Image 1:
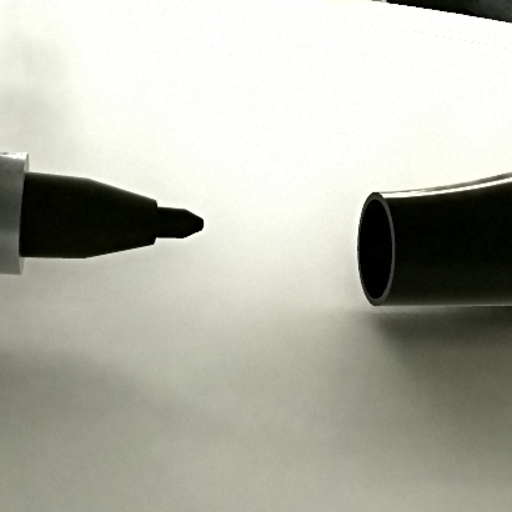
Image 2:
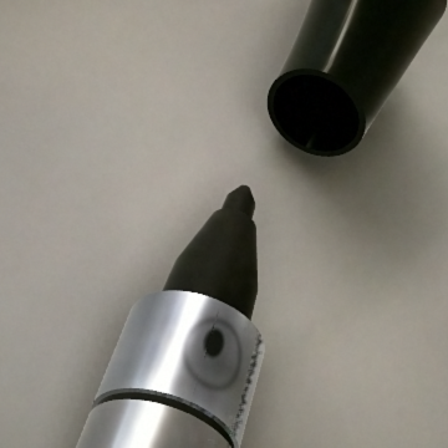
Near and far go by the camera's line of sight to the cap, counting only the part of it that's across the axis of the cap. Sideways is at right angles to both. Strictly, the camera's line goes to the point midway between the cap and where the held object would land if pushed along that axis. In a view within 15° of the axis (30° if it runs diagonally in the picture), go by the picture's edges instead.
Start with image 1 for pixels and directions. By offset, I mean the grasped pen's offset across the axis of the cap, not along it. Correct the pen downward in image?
Yes

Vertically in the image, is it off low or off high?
High

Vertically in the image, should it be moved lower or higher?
Lower

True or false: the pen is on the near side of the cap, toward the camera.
False

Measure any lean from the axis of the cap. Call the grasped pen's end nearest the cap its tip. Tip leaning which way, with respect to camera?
Away from the camera.

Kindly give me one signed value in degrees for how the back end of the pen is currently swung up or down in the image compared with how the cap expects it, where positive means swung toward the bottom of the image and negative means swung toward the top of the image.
-1.7°

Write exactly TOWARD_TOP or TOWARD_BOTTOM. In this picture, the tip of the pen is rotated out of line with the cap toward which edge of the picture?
TOWARD_BOTTOM
